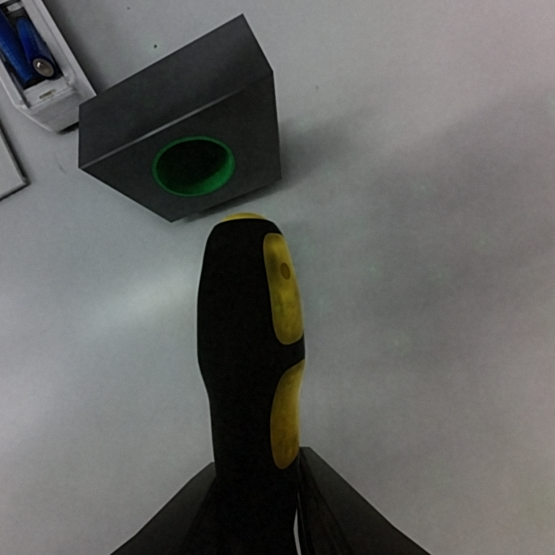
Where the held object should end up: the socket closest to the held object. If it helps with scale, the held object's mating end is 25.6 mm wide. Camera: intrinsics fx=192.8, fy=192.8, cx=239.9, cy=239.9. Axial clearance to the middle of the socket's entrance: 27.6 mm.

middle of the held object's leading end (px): (243, 214)
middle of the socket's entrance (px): (196, 171)
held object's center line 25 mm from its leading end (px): (248, 310)
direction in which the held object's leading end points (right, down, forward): [-0.05, -0.99, 0.15]
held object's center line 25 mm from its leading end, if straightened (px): (273, 309)
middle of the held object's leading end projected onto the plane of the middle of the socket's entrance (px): (220, 140)
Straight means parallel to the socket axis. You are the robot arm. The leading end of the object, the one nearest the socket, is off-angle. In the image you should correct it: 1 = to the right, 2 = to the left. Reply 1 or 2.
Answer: 2
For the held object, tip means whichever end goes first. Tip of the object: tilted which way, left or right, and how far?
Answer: 13° to the right
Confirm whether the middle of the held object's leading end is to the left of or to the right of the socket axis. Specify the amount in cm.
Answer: 1.1 cm right
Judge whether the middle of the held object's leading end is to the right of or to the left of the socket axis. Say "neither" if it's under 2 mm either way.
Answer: right
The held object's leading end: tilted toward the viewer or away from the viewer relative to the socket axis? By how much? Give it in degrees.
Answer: 11° toward
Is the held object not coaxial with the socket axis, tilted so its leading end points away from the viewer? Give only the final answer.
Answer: no
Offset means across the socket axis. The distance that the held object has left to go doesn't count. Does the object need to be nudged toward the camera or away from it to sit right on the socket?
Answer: Away from it
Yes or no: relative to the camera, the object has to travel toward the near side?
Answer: No
